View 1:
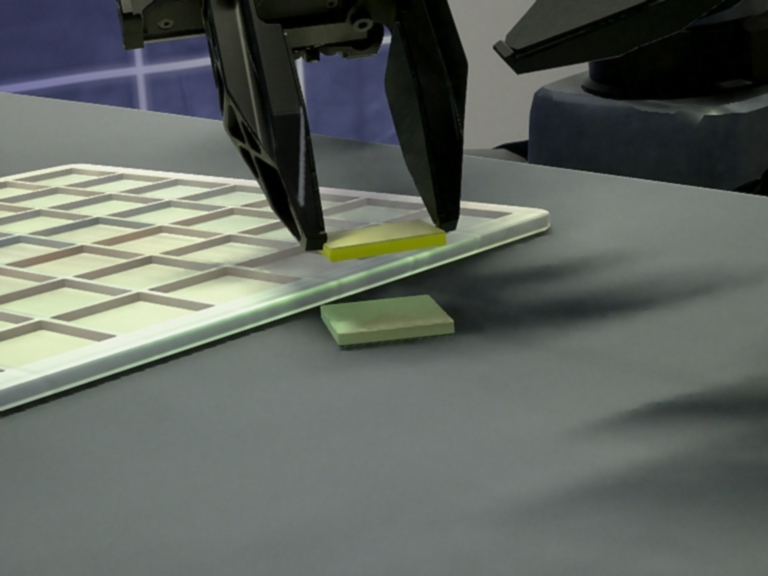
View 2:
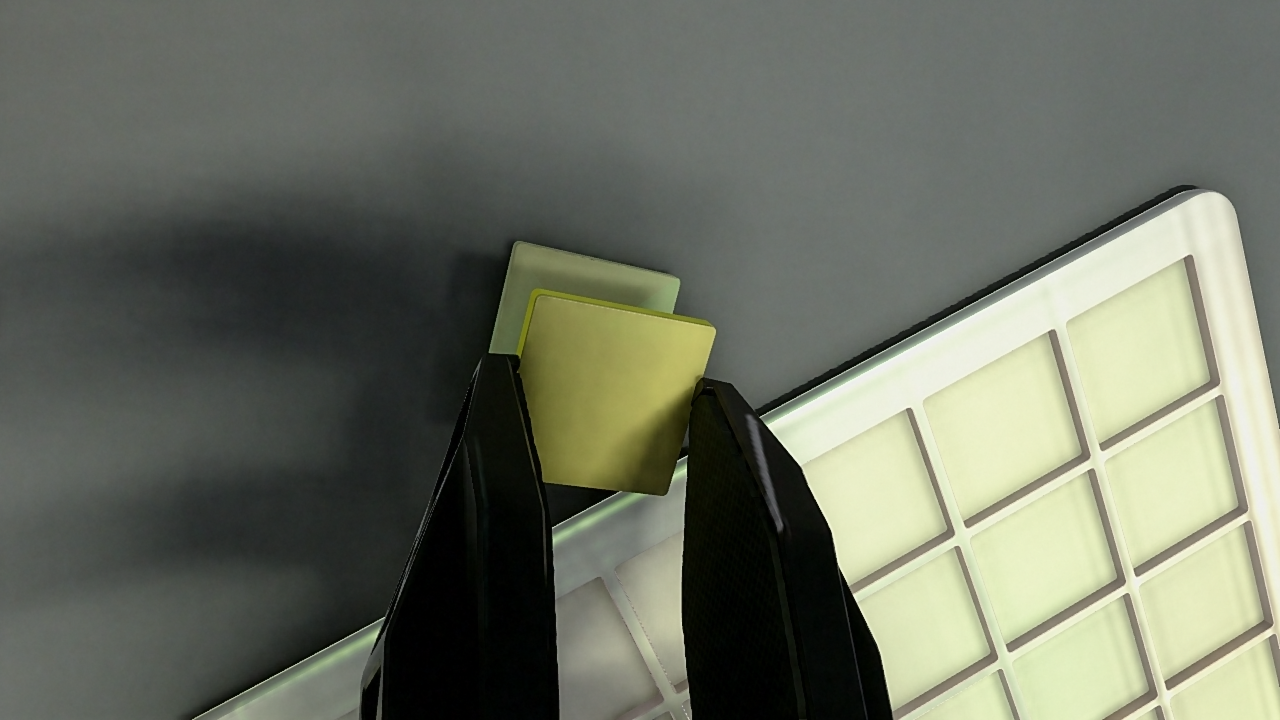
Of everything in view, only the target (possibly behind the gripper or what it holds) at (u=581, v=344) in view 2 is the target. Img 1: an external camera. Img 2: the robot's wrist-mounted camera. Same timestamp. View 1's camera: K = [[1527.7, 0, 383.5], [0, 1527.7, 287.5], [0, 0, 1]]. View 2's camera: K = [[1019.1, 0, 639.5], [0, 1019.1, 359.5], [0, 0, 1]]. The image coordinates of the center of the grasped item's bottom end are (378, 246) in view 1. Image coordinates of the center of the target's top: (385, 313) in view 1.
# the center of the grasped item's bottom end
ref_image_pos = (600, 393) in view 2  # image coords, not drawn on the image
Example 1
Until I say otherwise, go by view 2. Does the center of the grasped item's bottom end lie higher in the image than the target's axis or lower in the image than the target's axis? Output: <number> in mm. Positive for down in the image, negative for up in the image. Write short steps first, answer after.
Leading end at (600, 393), target at (581, 344)
Gap along the axis ≈ 15.1 mm
Pushed straight on, it lands at (576, 365)
Its miss has a component of 21.0 px down in the image
Scale that way ≈ 6.23 px/mm
Offset = 21.0 / 6.23 = 3.4 mm
Answer: 3.4
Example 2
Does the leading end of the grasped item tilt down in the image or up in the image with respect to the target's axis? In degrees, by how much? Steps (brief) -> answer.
Leading end at (600, 393)
10 mm back along its center line: (620, 420)
If it were straight, that would be at (618, 414)
The difference has a component of 6.4 px down in the image
At about 7.16 px/mm, that's 6.4 / 7.16 = 0.9 mm
Its back end leans asin(0.9 / 10) = 5° that way, so its leading end points up in the image
Answer: 5 degrees up
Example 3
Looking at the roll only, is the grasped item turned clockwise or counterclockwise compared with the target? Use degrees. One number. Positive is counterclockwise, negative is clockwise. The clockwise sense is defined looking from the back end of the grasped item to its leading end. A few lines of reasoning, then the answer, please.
Across its leading end, its midline runs from (576, 477) to (624, 304)
Matched to the target, that would run from (576, 477) to (624, 304)
So it's rolled about 0°
Answer: 0
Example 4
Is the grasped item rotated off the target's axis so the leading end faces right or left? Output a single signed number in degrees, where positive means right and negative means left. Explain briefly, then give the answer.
Leading end at (600, 393)
10 mm back along its center line: (620, 420)
If it were straight, that would be at (618, 414)
The difference has a component of 2.0 px right
At about 7.3 px/mm, that's 2.0 / 7.3 = 0.3 mm
Its back end leans asin(0.3 / 10) = 2° that way, so its leading end points left
Answer: -2
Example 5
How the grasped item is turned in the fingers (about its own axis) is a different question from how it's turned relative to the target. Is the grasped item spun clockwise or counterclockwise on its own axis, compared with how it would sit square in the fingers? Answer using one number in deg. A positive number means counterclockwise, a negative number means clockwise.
0
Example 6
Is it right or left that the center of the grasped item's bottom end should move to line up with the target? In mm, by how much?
0.8 mm right
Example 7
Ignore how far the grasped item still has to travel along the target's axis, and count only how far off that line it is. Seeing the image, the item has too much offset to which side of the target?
The left
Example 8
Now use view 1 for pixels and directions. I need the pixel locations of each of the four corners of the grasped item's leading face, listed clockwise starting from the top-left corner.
(313, 248), (421, 232), (447, 245), (331, 262)
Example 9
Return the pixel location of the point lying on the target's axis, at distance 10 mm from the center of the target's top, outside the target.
(382, 271)
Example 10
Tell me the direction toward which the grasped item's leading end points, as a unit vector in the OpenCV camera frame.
[0.12, 0.98, 0.17]
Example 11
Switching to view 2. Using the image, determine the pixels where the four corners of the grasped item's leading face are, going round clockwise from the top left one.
(532, 286), (710, 320), (660, 487), (487, 467)
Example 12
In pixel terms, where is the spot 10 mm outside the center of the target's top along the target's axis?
(596, 360)
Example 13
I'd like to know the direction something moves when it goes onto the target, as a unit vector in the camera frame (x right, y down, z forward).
[-0.28, -0.25, 0.93]
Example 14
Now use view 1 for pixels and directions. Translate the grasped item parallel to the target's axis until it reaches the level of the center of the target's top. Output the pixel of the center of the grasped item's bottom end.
(382, 309)
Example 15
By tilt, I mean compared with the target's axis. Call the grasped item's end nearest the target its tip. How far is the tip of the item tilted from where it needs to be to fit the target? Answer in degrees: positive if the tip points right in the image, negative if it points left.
+4°
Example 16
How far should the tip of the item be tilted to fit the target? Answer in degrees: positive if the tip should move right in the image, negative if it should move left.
-4°
